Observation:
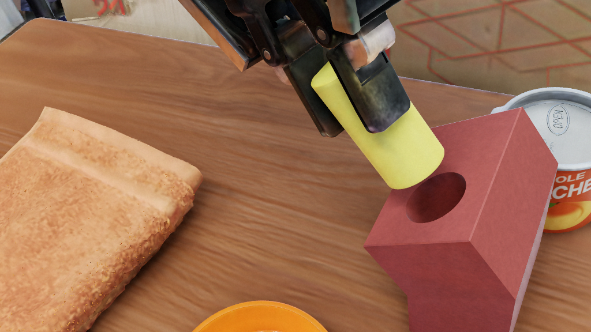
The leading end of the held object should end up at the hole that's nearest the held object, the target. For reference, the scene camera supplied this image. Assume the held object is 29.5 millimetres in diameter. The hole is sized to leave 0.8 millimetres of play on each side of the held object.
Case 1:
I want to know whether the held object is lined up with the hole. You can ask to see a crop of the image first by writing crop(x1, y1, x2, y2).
crop(340, 110, 510, 280)
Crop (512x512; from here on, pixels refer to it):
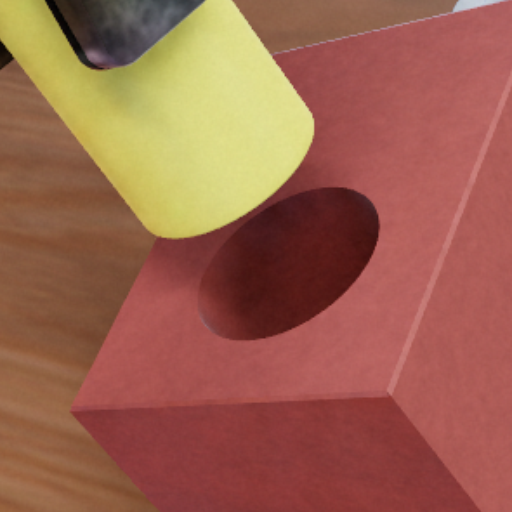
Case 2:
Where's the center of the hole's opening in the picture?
(285, 261)
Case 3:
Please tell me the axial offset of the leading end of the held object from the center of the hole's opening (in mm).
17.6 mm
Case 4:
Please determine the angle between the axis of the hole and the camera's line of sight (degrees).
56 deg
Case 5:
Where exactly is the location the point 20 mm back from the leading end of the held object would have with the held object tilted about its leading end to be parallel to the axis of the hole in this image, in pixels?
(153, 74)
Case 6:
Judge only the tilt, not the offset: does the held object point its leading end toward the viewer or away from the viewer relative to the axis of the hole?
Toward
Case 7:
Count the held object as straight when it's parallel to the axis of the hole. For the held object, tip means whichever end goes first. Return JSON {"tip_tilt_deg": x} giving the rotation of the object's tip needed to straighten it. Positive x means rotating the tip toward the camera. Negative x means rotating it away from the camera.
{"tip_tilt_deg": -3}
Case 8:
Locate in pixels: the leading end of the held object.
(226, 169)
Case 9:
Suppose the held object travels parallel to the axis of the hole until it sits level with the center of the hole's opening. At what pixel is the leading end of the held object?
(287, 248)
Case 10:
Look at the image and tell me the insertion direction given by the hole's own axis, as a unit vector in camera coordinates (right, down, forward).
[0.61, 0.69, 0.39]
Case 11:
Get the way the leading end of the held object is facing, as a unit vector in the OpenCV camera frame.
[0.60, 0.72, 0.35]
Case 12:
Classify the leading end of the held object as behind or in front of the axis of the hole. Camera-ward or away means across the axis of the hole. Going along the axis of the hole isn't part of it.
Behind
